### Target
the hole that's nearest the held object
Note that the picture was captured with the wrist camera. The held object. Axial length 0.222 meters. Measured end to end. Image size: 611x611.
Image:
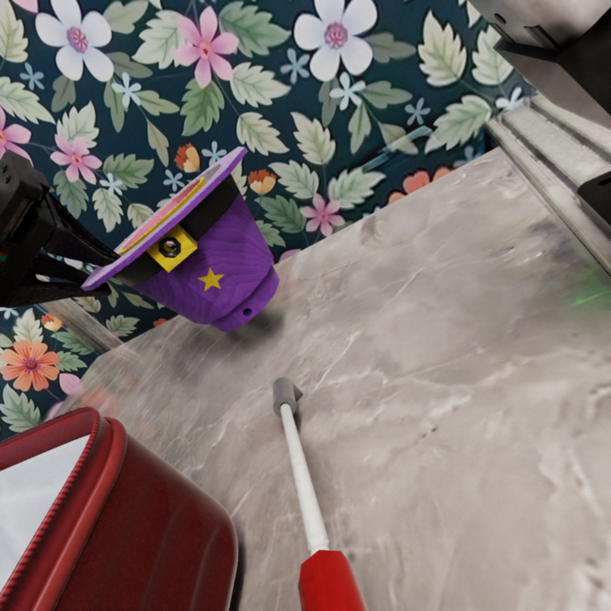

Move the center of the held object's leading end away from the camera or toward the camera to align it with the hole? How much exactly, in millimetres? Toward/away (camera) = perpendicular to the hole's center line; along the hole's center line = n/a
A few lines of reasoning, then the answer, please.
Leading end at (284, 404), hole at (284, 407)
Gap along the axis ≈ 2.0 mm
Pushed straight in, it lands at (284, 403)
Its miss has a component of 3.8 px toward the camera
Scale that way ≈ 1.44 px/mm
Offset = 3.8 / 1.44 = 2.6 mm
Answer: away, 2.6 mm
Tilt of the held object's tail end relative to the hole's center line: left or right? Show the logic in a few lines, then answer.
Leading end at (284, 404)
50 mm back along its center line: (291, 433)
If it were straight, that would be at (288, 444)
The difference has a component of 4.2 px right
At about 1.92 px/mm, that's 4.2 / 1.92 = 2.2 mm
Its tail end leans asin(2.2 / 50) = 3° that way, so its leading end points left
Answer: right
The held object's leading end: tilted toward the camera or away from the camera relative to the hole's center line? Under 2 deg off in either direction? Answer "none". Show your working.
If it were straight, the held object would be seen about 24° from end-on
It's seen about 17° from end-on
Its tail end leans 24 - 17 = 7° toward the camera, so its leading end points away from the camera
Answer: away
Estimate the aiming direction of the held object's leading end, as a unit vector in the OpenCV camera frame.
[-0.13, -0.04, 0.99]
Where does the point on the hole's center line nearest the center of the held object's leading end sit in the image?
(284, 408)
